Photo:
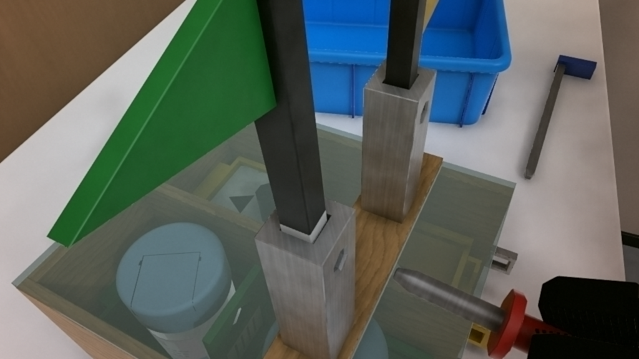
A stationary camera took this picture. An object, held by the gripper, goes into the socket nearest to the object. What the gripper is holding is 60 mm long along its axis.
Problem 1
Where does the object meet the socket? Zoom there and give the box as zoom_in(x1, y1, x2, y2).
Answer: zoom_in(290, 139, 510, 359)
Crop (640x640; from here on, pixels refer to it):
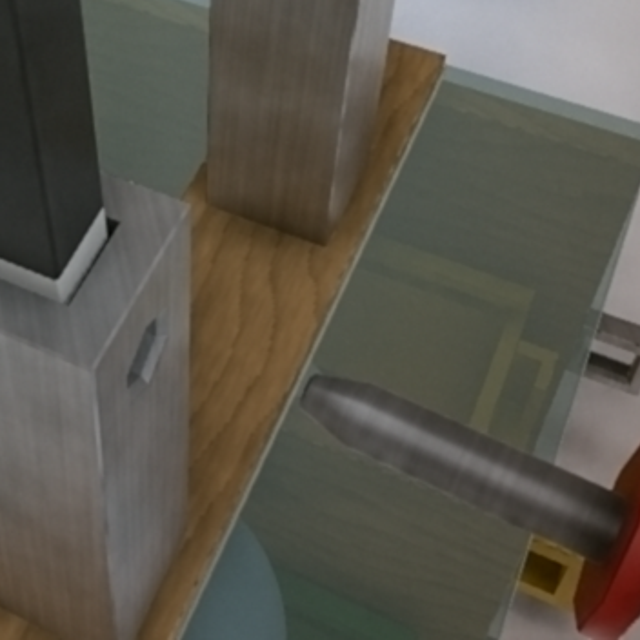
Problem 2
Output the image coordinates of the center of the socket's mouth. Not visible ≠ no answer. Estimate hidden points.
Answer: [146, 355]
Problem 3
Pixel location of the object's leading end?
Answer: [304, 389]
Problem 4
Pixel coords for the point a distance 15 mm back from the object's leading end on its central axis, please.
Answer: [470, 465]
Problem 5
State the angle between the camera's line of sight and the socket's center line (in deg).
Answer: 76
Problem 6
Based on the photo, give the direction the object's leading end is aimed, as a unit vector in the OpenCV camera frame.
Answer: [-0.89, -0.37, 0.28]
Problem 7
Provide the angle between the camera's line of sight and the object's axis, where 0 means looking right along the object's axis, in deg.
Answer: 87
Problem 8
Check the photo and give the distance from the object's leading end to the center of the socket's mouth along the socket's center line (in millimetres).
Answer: 15
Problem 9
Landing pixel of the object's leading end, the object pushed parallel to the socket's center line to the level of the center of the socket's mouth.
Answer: [145, 325]
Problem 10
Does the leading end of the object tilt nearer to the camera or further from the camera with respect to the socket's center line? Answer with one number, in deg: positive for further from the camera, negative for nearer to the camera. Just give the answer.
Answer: -4
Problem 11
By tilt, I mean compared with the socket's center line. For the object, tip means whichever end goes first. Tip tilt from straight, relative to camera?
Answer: 4° toward the camera.
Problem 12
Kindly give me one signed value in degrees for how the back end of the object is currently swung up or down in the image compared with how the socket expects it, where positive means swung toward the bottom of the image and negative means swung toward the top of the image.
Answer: +3°
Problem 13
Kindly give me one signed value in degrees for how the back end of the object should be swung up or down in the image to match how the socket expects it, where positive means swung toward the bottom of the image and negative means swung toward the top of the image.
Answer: -3°
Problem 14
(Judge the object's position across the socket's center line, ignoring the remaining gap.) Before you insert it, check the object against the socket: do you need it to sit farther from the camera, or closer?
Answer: Farther
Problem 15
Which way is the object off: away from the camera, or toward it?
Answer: toward
